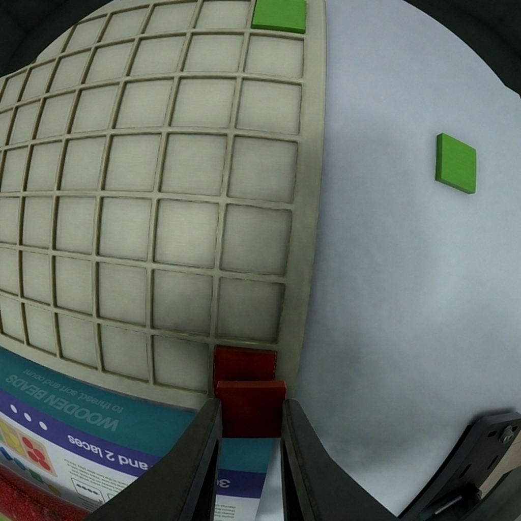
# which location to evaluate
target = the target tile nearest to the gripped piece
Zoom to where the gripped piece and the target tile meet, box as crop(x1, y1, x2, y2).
crop(180, 310, 330, 460)
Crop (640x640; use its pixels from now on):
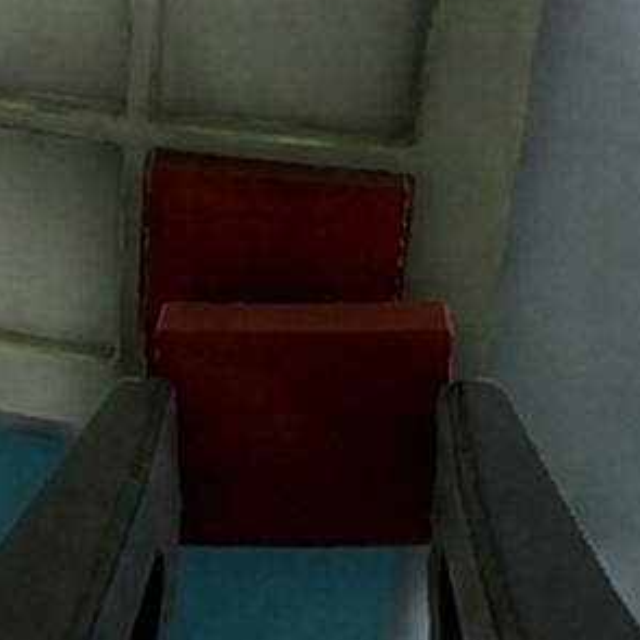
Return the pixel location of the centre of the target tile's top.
(270, 291)
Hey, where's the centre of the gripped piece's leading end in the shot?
(306, 415)
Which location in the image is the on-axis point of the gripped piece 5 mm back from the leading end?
(305, 446)
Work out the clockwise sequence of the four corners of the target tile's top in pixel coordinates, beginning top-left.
(146, 166), (410, 187), (385, 399), (142, 379)
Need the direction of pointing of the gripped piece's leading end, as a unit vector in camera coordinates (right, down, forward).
[-0.02, -0.06, 1.00]
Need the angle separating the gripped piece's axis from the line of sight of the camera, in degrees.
35°
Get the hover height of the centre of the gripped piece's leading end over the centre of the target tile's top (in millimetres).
11.8 mm
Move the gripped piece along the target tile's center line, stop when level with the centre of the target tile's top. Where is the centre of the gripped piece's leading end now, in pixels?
(308, 348)
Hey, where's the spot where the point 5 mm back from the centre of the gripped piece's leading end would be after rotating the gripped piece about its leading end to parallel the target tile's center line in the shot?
(305, 447)
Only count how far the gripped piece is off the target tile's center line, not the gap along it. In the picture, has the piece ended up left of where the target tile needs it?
No
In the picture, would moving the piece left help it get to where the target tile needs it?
Yes
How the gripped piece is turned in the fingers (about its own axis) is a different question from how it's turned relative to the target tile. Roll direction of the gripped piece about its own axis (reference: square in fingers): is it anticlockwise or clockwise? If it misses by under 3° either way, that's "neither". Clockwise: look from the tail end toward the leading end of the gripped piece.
neither
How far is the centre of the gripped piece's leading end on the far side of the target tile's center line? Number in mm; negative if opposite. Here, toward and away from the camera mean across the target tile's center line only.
6.7
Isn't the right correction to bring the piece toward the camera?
Yes
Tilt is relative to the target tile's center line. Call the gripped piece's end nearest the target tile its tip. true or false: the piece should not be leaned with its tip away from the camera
true
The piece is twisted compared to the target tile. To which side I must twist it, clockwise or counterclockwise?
Clockwise
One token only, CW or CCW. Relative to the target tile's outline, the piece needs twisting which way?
CW
